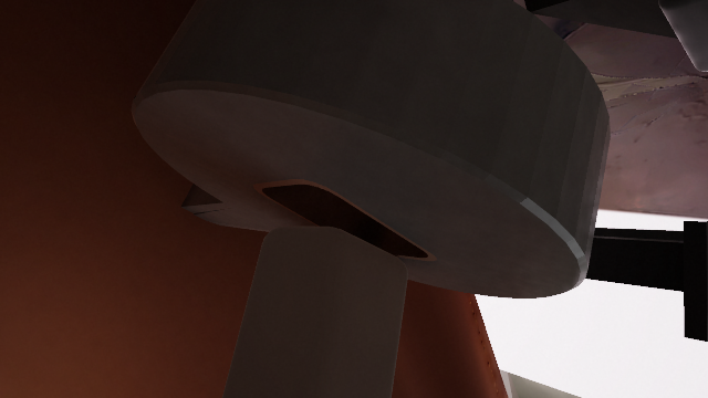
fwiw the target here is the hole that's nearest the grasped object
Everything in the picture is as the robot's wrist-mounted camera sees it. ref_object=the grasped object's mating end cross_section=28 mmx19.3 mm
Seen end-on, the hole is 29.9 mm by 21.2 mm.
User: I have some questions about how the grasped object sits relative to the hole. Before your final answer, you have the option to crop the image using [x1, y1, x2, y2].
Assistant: [140, 58, 480, 398]
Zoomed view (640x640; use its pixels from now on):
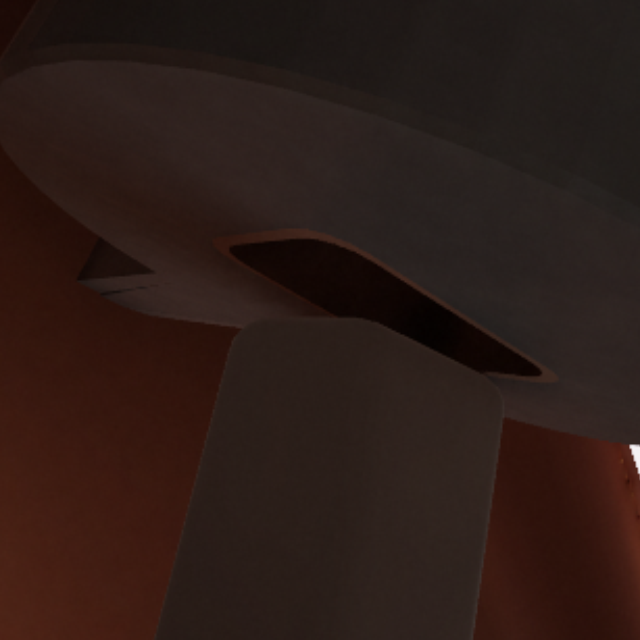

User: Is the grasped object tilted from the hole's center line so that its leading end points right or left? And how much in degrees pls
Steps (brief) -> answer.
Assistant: Leading end at (381, 346)
10 mm back along its center line: (362, 441)
If it were straight, that would be at (346, 437)
The difference has a component of 16.8 px right
At about 9.86 px/mm, that's 16.8 / 9.86 = 1.7 mm
Its rear end leans asin(1.7 / 10) = 10° that way, so its leading end points left
So: left, 10 degrees

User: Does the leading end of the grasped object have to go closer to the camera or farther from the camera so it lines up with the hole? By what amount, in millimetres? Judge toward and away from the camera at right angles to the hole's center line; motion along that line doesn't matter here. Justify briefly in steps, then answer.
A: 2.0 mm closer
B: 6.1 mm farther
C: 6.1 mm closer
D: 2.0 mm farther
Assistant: Leading end at (381, 346), hole at (386, 313)
Gap along the axis ≈ 2.0 mm
Pushed straight in, it lands at (388, 329)
Its miss has a component of 13.5 px farther from the camera
Scale that way ≈ 2.22 px/mm
Offset = 13.5 / 2.22 = 6.1 mm
So: C

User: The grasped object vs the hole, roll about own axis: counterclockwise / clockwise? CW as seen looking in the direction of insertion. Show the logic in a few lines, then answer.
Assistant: Across its leading end, its midline runs from (321, 344) to (449, 348)
Matched to the hole, that would run from (334, 349) to (437, 343)
So it's rolled about 13° clockwise
So: clockwise
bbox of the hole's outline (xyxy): [212, 235, 559, 380]
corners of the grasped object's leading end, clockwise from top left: (236, 309), (370, 308), (509, 379), (388, 372)
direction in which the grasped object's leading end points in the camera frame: [0.18, -0.94, 0.30]
